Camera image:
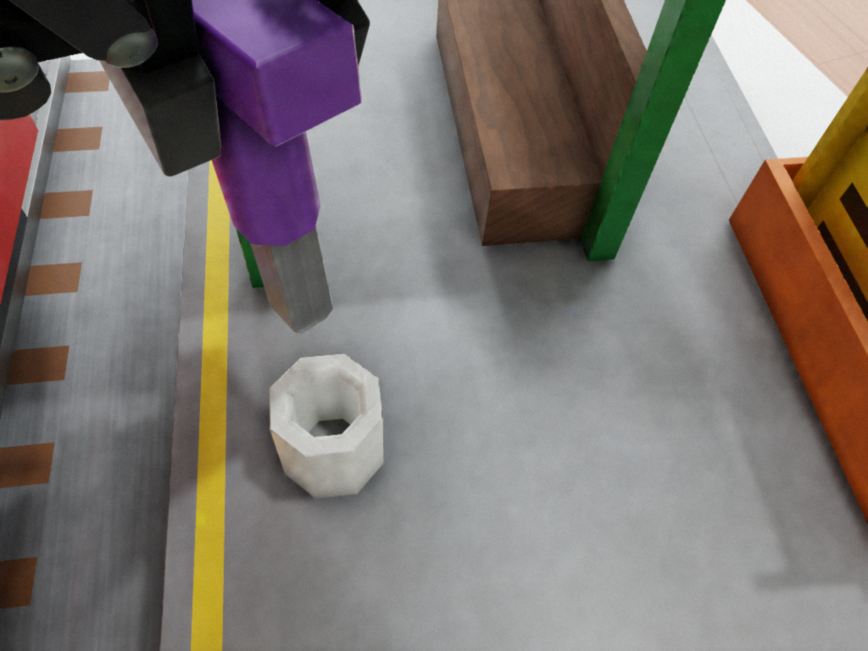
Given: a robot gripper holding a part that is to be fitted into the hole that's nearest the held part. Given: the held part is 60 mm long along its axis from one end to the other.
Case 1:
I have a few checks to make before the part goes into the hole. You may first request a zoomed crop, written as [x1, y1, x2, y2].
[150, 220, 490, 560]
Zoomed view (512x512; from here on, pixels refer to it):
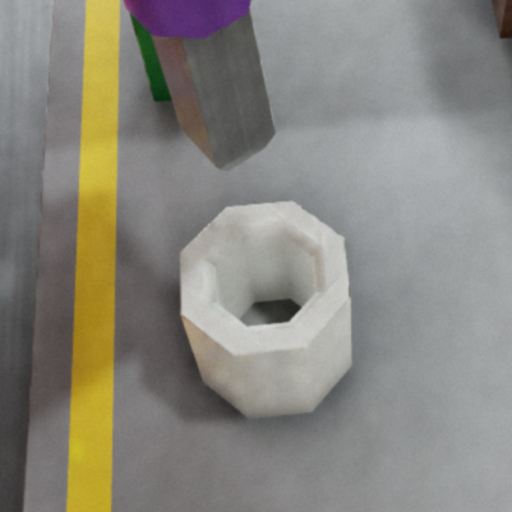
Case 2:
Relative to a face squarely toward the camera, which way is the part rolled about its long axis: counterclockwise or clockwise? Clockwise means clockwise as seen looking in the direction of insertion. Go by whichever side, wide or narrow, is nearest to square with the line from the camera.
Counterclockwise
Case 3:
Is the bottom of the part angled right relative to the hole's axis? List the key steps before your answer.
Bottom at (232, 146)
20 mm back along its center line: (200, 23)
If it were straight, that would be at (212, 37)
The difference has a component of 10.2 px left
At about 10.1 px/mm, that's 10.2 / 10.1 = 1.0 mm
Its rear end leans asin(1.0 / 20) = 3° that way, so its bottom points right
Final answer: Yes
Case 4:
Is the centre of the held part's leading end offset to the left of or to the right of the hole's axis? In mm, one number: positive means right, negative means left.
-1.1
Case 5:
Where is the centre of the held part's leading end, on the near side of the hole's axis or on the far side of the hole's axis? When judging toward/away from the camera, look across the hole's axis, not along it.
Far side
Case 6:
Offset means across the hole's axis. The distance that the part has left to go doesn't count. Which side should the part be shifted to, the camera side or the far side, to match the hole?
The camera side, 4.8 mm.
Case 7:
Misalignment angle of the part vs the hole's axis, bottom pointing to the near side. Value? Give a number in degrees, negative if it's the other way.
+6
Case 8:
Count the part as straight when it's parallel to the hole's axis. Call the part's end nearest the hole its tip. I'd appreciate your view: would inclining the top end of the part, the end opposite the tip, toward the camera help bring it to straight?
Yes
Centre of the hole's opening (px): (264, 274)
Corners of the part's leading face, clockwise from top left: (191, 143), (240, 114), (273, 148), (224, 179)
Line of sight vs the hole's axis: 27°
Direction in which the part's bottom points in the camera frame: [0.02, 0.61, 0.79]
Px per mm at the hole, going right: 7.7
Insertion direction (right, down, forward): [-0.05, 0.53, 0.84]
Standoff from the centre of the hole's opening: 24.4 mm
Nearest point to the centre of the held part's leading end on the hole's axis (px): (248, 179)
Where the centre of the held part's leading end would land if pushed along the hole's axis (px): (250, 244)
